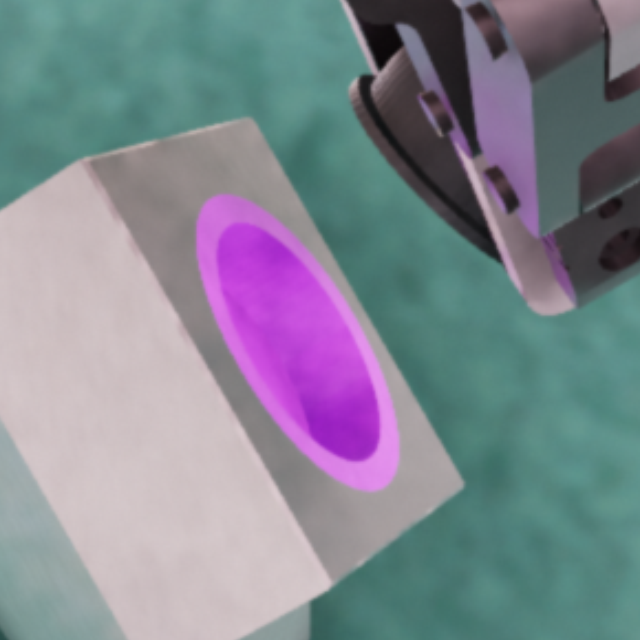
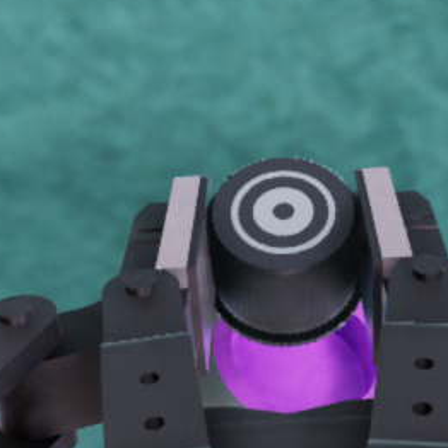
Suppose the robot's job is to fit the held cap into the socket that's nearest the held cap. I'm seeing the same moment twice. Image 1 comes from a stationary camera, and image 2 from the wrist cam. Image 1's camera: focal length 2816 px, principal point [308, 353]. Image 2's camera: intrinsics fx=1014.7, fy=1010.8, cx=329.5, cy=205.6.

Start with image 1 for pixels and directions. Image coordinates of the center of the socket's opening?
[300, 341]
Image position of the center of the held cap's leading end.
[446, 177]
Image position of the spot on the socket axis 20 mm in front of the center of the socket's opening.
[435, 260]
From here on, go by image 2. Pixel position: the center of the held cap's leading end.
[286, 278]
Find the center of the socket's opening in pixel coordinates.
[305, 350]
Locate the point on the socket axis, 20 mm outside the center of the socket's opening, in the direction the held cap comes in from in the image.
[326, 295]
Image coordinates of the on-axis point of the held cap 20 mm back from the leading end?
[283, 218]
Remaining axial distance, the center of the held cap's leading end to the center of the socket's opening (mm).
24.7 mm
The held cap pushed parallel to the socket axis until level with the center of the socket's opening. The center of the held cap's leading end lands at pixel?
[263, 348]
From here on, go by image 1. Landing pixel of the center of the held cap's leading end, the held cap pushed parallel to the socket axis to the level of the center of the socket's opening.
[281, 278]
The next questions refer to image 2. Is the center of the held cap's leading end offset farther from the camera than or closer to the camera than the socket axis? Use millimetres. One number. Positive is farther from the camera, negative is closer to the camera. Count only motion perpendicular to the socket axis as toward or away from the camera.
-3.2
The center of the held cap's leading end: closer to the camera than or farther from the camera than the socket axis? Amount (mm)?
Closer, 3.2 mm
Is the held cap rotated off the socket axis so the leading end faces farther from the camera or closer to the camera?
Farther
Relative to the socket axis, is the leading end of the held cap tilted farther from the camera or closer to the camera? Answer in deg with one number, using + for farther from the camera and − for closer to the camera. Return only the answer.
9.0
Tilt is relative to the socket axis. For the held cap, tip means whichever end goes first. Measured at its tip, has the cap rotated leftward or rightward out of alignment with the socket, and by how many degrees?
Rightward, 10.6°
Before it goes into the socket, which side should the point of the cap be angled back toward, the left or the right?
It should be angled back toward the left.
